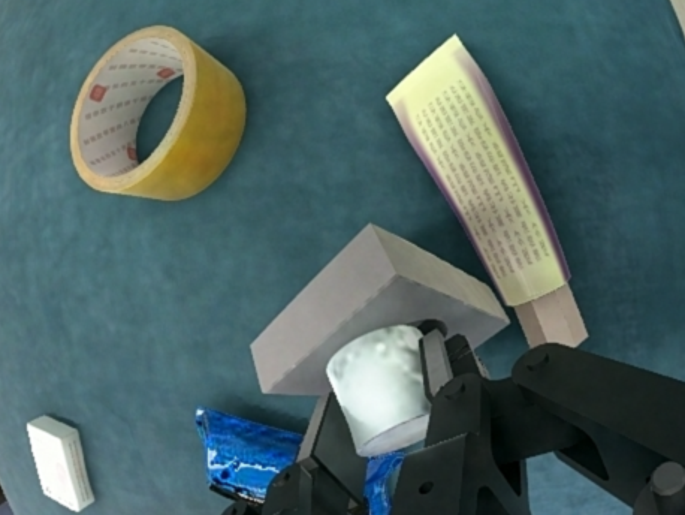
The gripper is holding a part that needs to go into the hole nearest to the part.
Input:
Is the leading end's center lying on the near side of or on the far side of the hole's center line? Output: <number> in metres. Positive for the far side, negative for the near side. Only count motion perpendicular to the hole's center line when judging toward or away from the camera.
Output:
-0.0058
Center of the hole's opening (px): (401, 349)
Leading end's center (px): (375, 354)
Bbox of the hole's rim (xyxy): [353, 319, 447, 375]
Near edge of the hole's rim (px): (394, 328)
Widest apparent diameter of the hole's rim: 102 px
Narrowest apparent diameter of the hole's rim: 40 px
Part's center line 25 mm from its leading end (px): (403, 421)
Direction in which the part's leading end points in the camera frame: [-0.36, -0.80, 0.48]
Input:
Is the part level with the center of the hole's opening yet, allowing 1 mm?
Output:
Yes
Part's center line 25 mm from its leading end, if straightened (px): (403, 421)
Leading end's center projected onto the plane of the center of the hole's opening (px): (374, 354)
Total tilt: 1°
